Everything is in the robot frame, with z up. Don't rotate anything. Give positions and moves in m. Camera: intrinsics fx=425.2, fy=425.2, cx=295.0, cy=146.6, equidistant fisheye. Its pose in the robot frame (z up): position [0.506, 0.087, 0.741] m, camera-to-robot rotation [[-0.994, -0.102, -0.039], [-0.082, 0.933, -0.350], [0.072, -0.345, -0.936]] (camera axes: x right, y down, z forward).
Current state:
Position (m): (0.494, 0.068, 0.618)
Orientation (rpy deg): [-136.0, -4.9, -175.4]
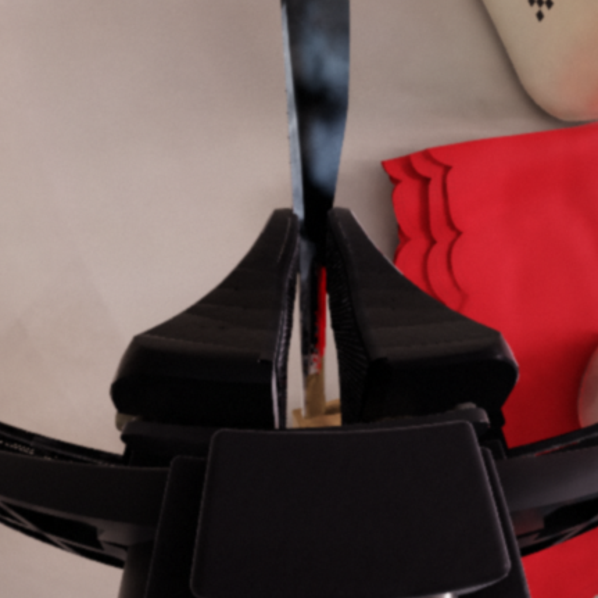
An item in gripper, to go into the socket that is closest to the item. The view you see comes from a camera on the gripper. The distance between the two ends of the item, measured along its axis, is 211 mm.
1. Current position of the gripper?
(0.494, 0.068, 0.618)
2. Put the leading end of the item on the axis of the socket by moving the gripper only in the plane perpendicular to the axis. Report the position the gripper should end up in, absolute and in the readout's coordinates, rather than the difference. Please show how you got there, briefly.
Now at (0.494, 0.068, 0.618)
Move by (-0.011, -0.005, -0.006)
x: 0.494 - 0.011 = 0.483
y: 0.068 - 0.005 = 0.063
z: 0.618 - 0.006 = 0.612
Answer: (0.483, 0.063, 0.612)
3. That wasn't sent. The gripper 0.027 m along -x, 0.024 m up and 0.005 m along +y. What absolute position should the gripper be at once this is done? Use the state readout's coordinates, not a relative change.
(0.467, 0.073, 0.642)
